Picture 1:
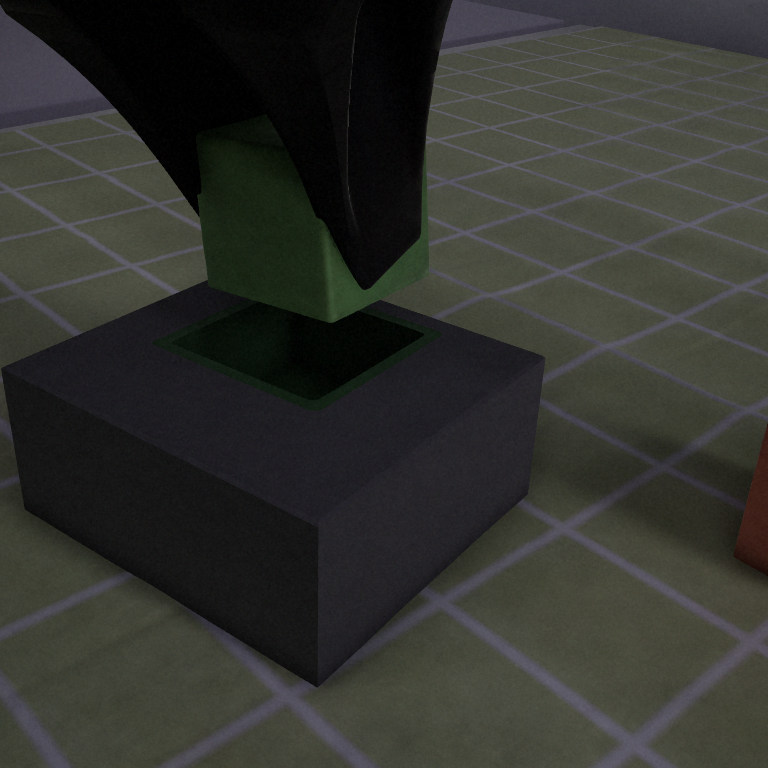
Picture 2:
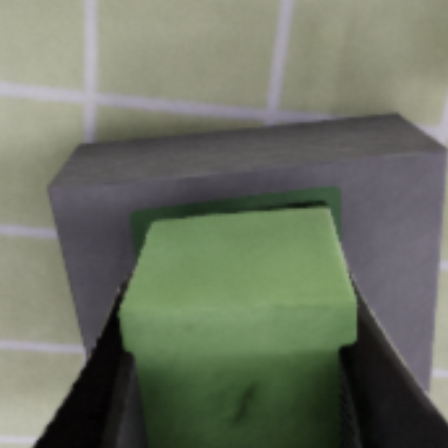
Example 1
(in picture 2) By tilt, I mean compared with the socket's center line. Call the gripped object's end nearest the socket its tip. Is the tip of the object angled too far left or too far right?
Too far right

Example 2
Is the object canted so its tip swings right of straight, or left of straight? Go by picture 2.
Right

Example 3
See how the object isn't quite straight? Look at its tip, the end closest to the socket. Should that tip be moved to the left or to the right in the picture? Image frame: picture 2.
Left

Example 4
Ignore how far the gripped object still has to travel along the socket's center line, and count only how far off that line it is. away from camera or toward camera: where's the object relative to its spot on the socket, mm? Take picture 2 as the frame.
toward camera, 6.4 mm

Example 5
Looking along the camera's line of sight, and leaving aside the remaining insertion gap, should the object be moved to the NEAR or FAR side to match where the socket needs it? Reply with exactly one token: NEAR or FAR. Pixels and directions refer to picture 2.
FAR

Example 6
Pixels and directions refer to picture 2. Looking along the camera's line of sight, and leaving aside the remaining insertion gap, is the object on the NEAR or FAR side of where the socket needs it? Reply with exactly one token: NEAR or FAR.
NEAR
